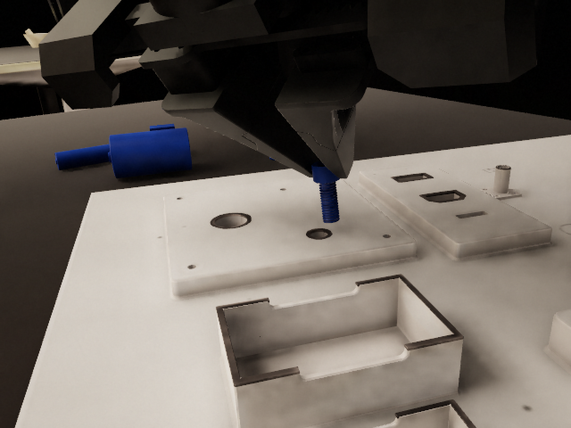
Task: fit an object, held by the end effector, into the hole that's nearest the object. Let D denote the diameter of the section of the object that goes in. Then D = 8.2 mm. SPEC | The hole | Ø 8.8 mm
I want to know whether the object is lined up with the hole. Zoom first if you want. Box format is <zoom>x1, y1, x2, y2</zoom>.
<zoom>270, 140, 390, 260</zoom>
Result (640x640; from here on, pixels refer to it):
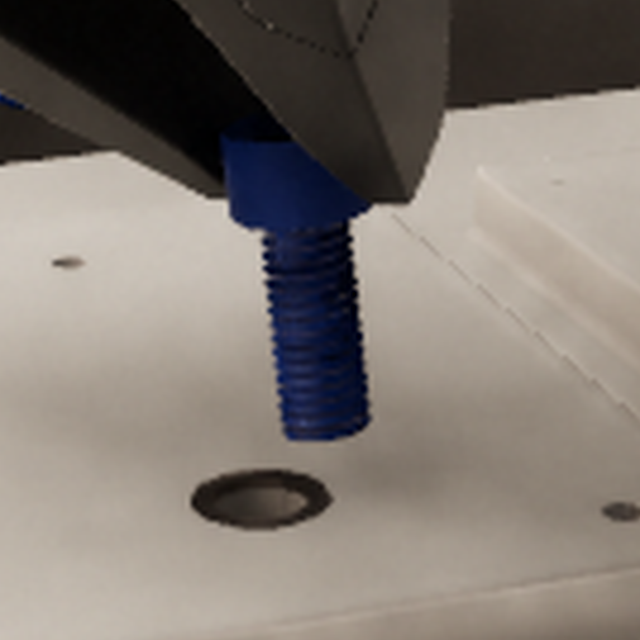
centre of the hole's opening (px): (260, 498)
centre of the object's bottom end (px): (326, 426)
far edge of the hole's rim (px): (260, 478)
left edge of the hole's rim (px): (210, 499)
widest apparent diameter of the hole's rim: 99 px
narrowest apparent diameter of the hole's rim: 40 px
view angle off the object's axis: 70°
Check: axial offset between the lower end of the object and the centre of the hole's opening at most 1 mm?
no
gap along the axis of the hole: 5.4 mm
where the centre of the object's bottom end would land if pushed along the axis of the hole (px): (327, 480)
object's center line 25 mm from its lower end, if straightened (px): (322, 161)
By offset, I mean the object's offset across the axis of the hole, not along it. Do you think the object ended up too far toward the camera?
No
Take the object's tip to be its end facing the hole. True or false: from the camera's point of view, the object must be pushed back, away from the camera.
False
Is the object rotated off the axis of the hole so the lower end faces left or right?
right
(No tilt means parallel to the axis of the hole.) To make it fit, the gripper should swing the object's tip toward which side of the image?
Left
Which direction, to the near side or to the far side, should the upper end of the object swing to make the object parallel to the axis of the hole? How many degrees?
near side, 3°
